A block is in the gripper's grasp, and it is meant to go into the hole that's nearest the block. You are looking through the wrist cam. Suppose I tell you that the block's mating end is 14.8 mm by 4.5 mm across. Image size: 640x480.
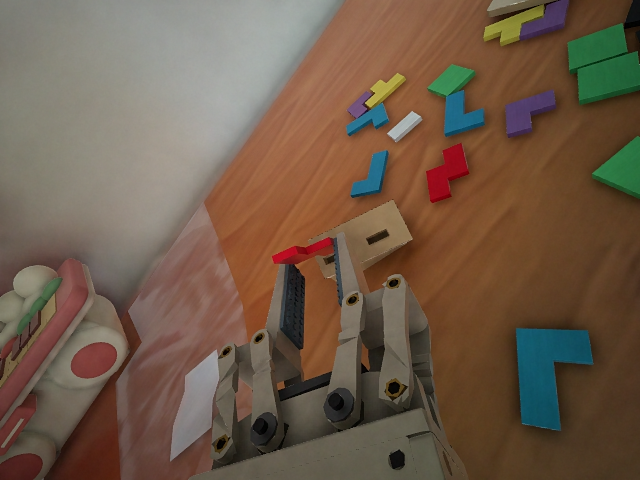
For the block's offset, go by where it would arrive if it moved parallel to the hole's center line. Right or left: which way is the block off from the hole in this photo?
It's off to the right.

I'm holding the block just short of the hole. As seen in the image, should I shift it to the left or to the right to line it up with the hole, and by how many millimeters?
To the left, 3 mm

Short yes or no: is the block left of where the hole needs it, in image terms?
No

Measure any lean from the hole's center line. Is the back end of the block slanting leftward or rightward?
It slants leftward.

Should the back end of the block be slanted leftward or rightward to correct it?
It should be slanted rightward.

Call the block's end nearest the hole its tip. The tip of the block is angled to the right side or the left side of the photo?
It is angled to the right side.

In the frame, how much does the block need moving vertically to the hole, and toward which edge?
5 mm, toward the bottom edge

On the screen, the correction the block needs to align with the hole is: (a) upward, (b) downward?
(b) downward
